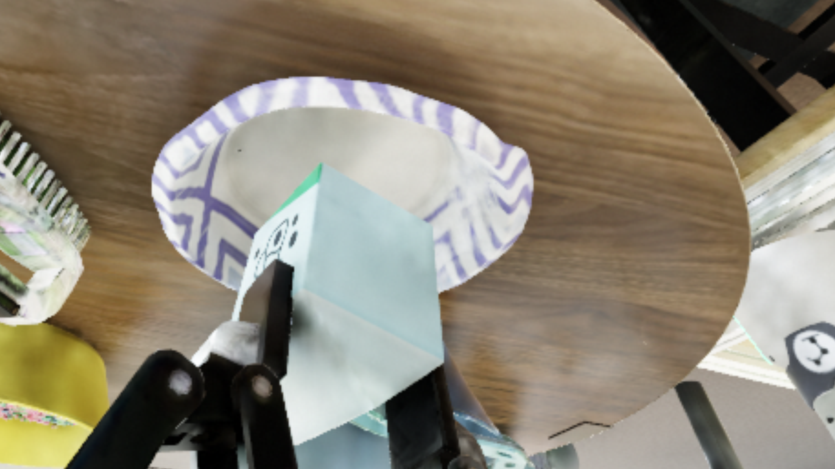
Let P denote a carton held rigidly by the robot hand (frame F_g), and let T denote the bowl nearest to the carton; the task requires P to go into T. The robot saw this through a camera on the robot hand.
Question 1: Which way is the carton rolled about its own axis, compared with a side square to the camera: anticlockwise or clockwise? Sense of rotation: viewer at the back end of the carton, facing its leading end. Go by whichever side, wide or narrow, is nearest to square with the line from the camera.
clockwise

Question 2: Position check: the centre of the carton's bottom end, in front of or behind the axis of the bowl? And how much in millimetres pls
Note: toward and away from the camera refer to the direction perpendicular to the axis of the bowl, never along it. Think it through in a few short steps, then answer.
Leading end at (339, 227), bowl at (336, 227)
Gap along the axis ≈ 5.1 mm
Pushed straight in, it lands at (339, 217)
Its miss has a component of 10.0 px toward the viewer
Scale that way ≈ 1.52 px/mm
Offset = 10.0 / 1.52 = 6.6 mm
So: 6.6 mm in front

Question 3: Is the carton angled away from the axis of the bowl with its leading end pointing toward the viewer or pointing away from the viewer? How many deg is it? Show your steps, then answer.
Leading end at (339, 227)
50 mm back along its center line: (326, 346)
If it were straight, that would be at (340, 352)
The difference has a component of 4.2 px toward the viewer
At about 1.35 px/mm, that's 4.2 / 1.35 = 3.1 mm
Its back end leans asin(3.1 / 50) = 4° that way, so its leading end points away from the viewer
So: 4° away

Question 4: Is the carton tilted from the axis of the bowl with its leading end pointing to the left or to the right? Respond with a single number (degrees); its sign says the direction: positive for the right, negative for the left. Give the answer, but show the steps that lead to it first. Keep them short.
Leading end at (339, 227)
50 mm back along its center line: (326, 346)
If it were straight, that would be at (340, 352)
The difference has a component of 13.7 px to the left
At about 3.13 px/mm, that's 13.7 / 3.13 = 4.4 mm
Its back end leans asin(4.4 / 50) = 5° that way, so its leading end points to the right
So: 5

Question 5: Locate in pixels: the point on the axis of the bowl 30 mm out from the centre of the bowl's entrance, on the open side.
(336, 293)
